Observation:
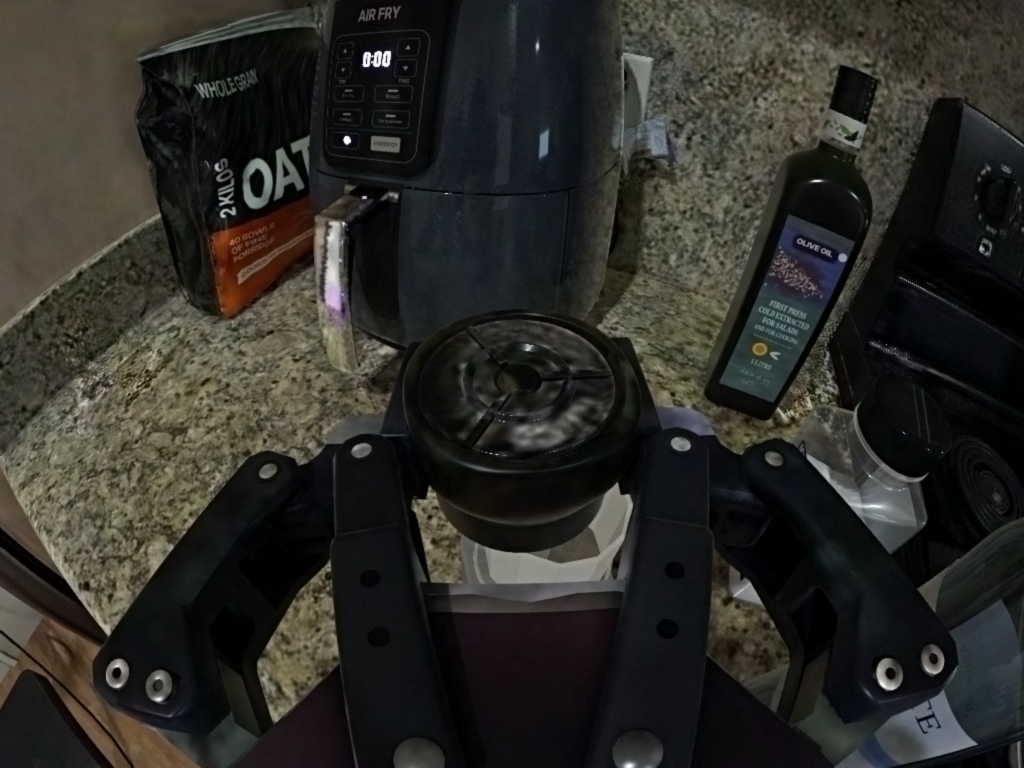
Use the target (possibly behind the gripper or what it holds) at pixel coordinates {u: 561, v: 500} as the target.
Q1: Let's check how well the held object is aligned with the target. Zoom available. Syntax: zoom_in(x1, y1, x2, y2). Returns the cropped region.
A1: zoom_in(330, 300, 760, 730)
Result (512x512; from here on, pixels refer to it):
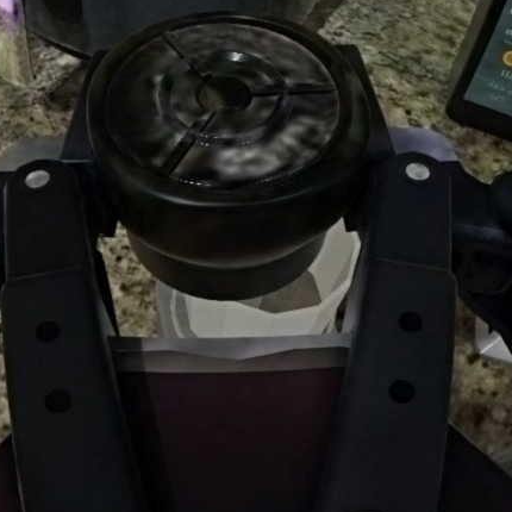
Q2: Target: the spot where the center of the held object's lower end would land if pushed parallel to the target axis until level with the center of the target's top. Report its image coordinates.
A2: (224, 222)
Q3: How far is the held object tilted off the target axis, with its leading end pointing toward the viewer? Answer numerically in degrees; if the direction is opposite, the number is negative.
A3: -1
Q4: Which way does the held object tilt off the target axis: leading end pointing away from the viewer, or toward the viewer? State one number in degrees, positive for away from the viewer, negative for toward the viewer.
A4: 1
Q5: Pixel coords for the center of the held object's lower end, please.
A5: (225, 212)
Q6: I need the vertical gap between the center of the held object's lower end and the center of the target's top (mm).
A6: 4.5
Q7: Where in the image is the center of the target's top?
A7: (275, 238)
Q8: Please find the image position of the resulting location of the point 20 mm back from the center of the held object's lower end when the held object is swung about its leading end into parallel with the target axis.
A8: (233, 157)
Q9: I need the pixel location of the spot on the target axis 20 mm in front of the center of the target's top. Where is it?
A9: (289, 188)
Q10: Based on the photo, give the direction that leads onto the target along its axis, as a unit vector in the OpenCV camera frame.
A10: [-0.06, 0.71, 0.70]
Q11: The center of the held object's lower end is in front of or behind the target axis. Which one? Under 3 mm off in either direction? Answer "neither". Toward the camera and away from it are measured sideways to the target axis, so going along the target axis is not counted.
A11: neither
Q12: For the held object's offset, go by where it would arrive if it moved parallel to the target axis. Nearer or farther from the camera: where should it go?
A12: nearer
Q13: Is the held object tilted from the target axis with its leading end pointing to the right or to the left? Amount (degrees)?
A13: 4° right
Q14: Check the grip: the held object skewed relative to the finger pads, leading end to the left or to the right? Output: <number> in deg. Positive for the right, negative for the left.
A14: 0
